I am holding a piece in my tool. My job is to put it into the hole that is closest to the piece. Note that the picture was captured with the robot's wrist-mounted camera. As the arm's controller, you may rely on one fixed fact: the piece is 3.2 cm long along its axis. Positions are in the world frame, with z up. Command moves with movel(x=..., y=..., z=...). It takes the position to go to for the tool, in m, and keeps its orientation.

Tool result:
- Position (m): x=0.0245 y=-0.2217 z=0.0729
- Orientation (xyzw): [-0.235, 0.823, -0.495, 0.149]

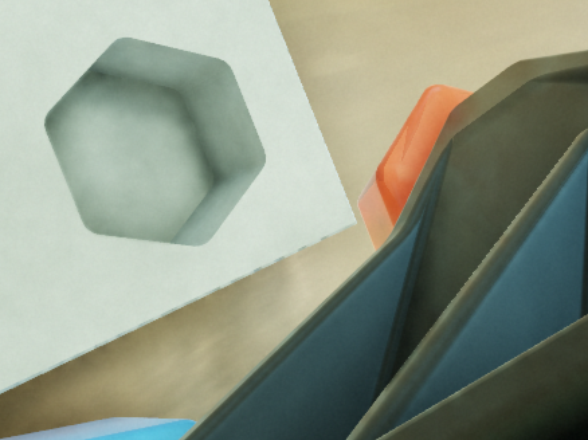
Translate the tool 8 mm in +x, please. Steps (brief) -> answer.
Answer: Now at x=0.0245 y=-0.2217 z=0.0729
Move by x=0.0080 y=0.0000 z=0.0000
x: 0.0245 + 0.0080 = 0.0325
y: -0.2217 + 0.0000 = -0.2217
z: 0.0729 + 0.0000 = 0.0729
=> movel(x=0.0325, y=-0.2217, z=0.0729)
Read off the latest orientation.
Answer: [-0.235, 0.823, -0.495, 0.149]
